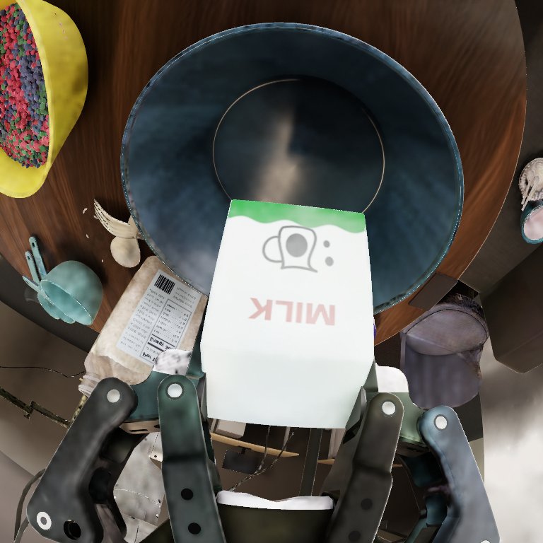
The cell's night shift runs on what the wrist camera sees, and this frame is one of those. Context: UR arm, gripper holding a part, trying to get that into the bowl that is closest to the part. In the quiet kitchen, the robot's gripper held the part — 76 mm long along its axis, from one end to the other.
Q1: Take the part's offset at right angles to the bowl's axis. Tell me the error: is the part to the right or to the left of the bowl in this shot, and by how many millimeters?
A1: To the right, 9 millimeters

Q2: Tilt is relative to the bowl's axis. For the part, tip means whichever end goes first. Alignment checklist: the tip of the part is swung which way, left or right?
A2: left

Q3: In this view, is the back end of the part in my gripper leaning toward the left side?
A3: No

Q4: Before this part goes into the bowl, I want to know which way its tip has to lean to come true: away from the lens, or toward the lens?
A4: Away from the lens

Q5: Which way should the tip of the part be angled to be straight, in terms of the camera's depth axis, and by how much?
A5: Away from the camera, 15°
